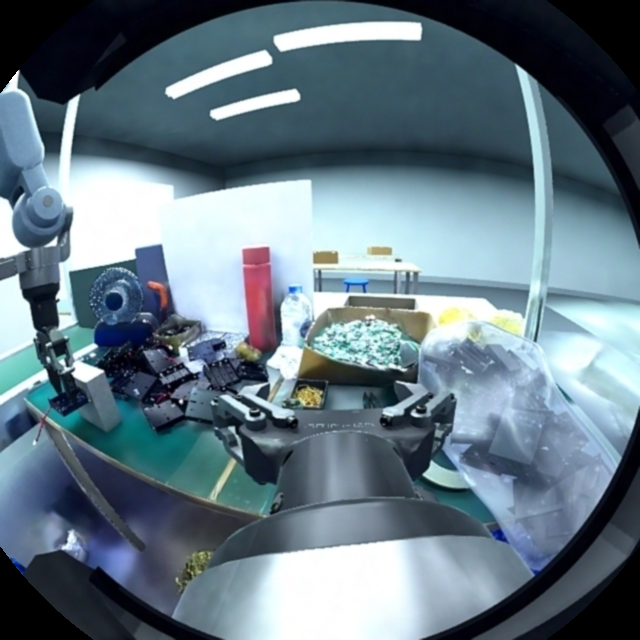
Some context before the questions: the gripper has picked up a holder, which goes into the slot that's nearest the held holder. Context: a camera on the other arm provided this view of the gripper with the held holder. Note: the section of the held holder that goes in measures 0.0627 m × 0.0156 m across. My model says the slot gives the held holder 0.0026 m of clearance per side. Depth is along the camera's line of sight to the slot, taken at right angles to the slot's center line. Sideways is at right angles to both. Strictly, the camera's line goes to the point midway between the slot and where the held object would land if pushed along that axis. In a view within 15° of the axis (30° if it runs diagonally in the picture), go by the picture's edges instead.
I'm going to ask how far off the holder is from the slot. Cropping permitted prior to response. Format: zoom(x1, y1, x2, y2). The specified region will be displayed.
zoom(0, 360, 100, 460)
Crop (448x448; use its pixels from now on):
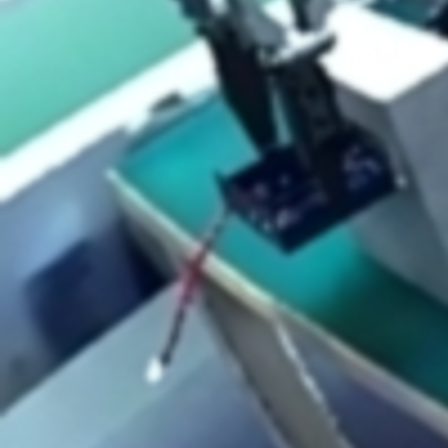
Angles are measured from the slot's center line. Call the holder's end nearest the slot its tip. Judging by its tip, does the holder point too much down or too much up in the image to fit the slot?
down
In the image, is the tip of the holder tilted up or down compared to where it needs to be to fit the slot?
down
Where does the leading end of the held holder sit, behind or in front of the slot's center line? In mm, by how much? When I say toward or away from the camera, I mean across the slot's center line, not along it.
Unclear from this view: somewhere between 19.0 mm in front and 8.0 mm behind. I'd look again from closer, or from another side.
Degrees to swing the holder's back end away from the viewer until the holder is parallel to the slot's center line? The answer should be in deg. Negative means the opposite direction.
2.5
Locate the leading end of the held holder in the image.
[358, 150]
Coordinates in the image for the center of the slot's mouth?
[357, 141]
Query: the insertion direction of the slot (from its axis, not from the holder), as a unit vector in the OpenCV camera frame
[0.22, -0.31, 0.92]
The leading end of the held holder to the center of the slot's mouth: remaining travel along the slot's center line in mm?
2.3 mm
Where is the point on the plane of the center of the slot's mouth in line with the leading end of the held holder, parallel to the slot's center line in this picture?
[362, 148]
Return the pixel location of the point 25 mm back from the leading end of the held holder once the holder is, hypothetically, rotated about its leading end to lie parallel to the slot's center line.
[313, 180]
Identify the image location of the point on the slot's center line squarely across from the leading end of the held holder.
[353, 144]
